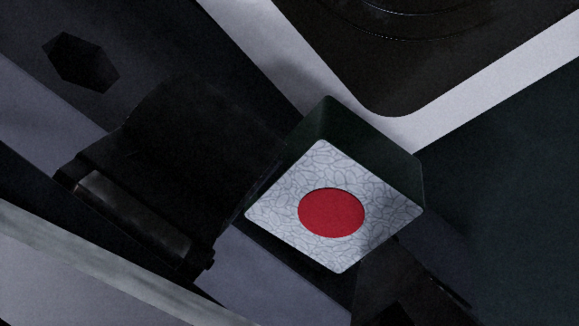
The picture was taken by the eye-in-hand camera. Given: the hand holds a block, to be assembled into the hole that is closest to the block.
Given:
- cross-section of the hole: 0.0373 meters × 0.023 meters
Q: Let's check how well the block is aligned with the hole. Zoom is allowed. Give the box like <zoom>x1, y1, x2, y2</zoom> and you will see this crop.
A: <zoom>170, 76, 420, 326</zoom>
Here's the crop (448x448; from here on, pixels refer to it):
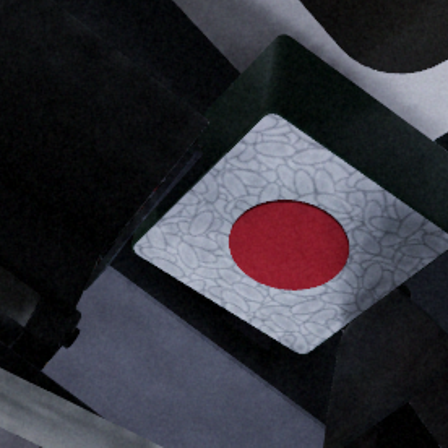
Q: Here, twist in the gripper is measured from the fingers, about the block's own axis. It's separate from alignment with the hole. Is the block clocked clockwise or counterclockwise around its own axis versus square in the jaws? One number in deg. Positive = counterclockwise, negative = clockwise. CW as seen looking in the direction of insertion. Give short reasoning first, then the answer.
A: Across its leading end, its midline runs from x=139, y=206 to x=306, y=313
Square in the fingers, that would run from x=144, y=195 to x=304, y=325
So it's rolled about 10° counterclockwise
=> 10
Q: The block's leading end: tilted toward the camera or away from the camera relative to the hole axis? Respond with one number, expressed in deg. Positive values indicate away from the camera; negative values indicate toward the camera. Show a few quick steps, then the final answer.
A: If it were straight, the block would be seen about 56° from end-on
It's seen about 52° from end-on
Its rear end leans 56 - 52 = 4° toward the camera, so its leading end points away from the camera
=> 4
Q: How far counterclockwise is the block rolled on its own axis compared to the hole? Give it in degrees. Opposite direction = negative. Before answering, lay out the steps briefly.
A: Across its leading end, its midline runs from x=139, y=206 to x=306, y=313
Matched to the hole, that would run from x=140, y=202 to x=306, y=318
So it's rolled about 4° counterclockwise
=> 4
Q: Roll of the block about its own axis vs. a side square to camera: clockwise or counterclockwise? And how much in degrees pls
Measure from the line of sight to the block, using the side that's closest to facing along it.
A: 26° counterclockwise
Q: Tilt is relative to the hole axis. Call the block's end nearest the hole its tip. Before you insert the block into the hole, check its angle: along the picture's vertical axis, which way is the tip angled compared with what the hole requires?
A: Down
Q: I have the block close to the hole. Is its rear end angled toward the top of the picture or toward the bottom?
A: Top
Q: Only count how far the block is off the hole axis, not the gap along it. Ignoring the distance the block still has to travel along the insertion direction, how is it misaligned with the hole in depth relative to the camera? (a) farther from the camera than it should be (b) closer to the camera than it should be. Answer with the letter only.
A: b
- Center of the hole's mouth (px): x=198, y=249
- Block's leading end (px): x=225, y=261
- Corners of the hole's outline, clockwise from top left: x=132, y=149, x=283, y=267, x=269, y=354, x=99, y=226
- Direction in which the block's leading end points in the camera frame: [-0.59, 0.59, 0.56]
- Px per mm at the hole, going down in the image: 5.7
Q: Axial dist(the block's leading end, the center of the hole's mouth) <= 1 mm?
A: No
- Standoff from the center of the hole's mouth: 4.7 mm
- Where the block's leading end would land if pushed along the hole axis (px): x=208, y=275
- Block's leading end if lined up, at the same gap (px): x=216, y=234
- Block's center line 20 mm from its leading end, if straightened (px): x=305, y=197
